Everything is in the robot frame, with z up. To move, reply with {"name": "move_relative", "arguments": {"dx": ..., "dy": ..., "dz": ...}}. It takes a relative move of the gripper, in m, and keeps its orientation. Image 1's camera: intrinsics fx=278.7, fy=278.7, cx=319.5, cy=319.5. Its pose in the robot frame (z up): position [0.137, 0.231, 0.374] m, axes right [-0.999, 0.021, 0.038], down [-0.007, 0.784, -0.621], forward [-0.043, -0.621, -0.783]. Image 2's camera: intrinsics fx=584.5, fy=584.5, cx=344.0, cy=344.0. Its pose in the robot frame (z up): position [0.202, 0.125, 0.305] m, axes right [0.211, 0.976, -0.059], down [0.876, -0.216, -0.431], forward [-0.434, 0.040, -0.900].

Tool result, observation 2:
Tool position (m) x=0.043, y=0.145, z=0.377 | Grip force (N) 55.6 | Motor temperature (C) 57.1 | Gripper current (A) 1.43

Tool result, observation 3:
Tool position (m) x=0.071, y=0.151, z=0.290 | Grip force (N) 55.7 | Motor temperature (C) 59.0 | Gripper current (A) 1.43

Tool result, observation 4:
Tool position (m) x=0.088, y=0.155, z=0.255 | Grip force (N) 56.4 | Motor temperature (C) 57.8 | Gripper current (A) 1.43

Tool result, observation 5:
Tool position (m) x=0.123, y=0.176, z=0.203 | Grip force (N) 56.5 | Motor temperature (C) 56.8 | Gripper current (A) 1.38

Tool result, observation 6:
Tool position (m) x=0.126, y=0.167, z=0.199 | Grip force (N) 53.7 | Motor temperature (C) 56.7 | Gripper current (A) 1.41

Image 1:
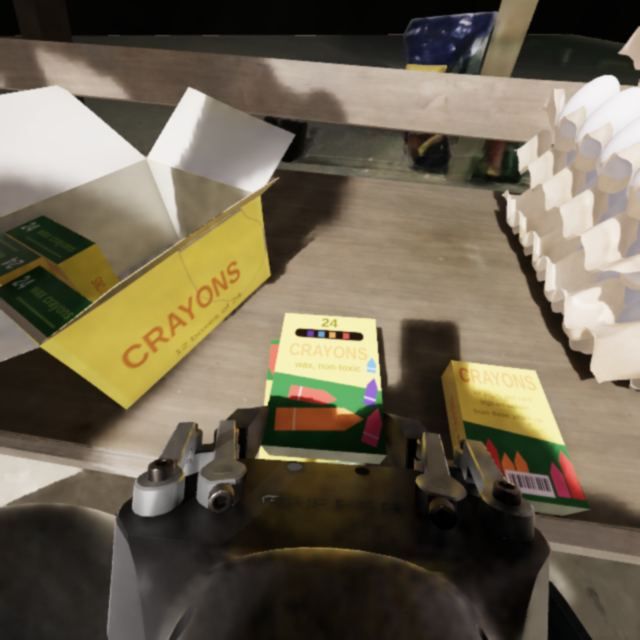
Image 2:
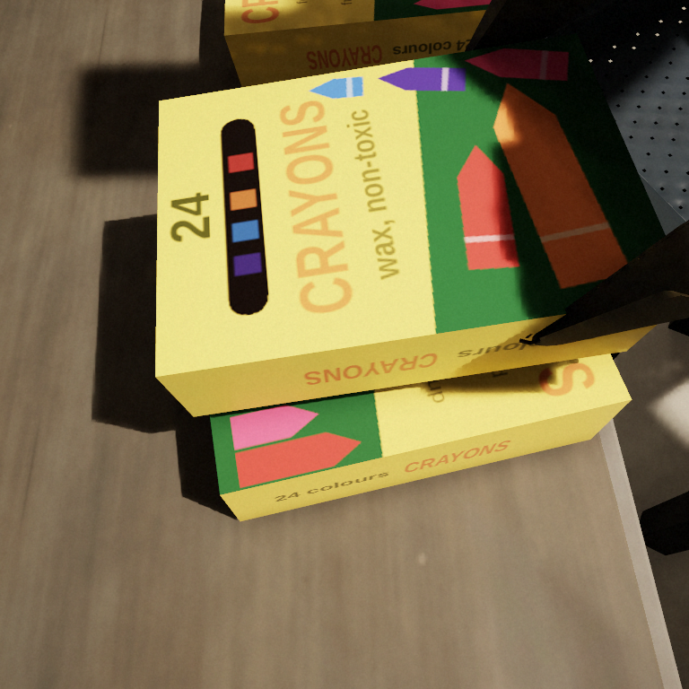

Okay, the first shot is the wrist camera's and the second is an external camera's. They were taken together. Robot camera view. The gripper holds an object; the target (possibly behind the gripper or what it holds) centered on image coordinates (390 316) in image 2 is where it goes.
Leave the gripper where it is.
{"name": "move_relative", "arguments": {"dx": 0.000, "dy": 0.000, "dz": 0.000}}
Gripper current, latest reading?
1.41 A
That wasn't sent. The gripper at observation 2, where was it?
x=0.043, y=0.145, z=0.377
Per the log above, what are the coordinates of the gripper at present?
x=0.126, y=0.167, z=0.199
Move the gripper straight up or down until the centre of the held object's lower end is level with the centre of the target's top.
{"name": "move_relative", "arguments": {"dx": 0.000, "dy": 0.000, "dz": -0.010}}
